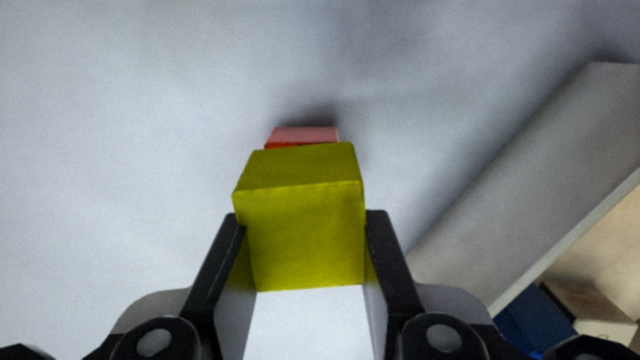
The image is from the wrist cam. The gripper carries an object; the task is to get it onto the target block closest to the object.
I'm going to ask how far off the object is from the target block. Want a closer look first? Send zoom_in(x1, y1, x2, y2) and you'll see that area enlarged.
zoom_in(180, 20, 420, 260)
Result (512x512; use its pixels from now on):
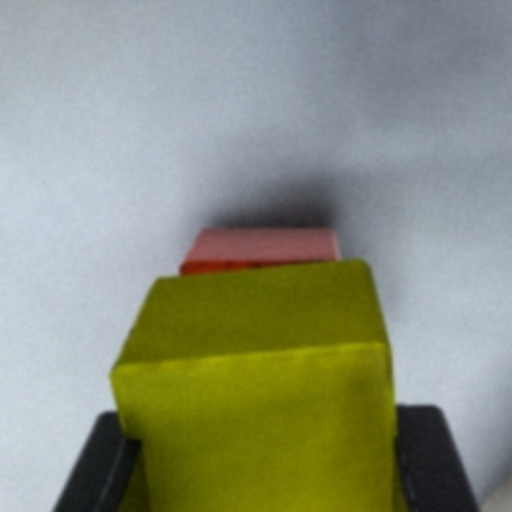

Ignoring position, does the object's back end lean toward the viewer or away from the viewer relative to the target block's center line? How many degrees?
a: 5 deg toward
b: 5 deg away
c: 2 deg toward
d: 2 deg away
b

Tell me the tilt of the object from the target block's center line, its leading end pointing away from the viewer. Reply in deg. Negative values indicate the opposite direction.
-5

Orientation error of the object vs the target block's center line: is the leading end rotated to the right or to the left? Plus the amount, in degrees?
left, 1 deg

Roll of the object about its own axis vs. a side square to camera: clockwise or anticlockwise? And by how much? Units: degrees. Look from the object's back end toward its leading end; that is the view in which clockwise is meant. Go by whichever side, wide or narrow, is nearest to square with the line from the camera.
anticlockwise, 10 deg

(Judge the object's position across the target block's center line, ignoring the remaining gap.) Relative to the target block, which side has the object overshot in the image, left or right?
Right

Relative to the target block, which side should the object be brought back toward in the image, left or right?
Left

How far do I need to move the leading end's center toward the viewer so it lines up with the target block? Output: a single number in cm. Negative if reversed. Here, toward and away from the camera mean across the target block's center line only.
-0.75

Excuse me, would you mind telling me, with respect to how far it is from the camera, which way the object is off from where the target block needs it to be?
Too near the camera

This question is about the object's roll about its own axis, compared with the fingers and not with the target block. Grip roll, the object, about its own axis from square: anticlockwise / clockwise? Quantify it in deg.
anticlockwise, 4 deg

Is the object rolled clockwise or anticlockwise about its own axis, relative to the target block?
anticlockwise

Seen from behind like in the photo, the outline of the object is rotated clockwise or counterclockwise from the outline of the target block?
counterclockwise

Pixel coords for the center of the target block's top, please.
x=261, y=339

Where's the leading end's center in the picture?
x=272, y=362

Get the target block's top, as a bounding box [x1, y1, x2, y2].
[176, 261, 343, 411]

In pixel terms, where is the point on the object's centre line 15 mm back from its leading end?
x=268, y=416

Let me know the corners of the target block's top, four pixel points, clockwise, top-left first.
x=176, y=261, x=343, y=261, x=340, y=411, x=185, y=411

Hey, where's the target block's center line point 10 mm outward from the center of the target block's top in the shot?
x=258, y=359

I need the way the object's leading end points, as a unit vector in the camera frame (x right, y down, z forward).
[0.00, -0.43, 0.90]

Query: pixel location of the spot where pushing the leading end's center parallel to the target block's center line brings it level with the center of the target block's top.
x=278, y=301

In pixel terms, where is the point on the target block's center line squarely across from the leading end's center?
x=251, y=407

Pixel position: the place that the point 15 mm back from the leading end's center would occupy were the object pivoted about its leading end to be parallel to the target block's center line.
x=268, y=407
